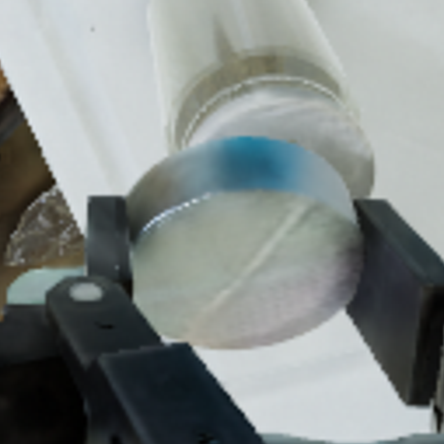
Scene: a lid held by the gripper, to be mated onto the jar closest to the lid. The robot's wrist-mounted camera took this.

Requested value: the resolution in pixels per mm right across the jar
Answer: 5.1
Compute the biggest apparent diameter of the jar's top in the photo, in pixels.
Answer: 196
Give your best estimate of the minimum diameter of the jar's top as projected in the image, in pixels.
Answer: 156
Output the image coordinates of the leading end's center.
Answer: (232, 222)
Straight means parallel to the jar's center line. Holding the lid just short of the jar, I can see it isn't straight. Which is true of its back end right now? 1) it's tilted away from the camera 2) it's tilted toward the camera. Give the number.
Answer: 1
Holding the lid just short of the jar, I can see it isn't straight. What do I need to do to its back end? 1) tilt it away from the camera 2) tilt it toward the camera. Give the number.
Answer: 2
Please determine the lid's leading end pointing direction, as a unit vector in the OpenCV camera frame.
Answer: [-0.01, -0.65, 0.76]
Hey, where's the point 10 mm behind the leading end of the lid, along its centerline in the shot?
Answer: (239, 261)
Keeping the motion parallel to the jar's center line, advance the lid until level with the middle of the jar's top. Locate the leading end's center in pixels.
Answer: (227, 198)
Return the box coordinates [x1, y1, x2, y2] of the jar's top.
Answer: [183, 101, 377, 261]
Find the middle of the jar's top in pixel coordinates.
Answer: (279, 185)
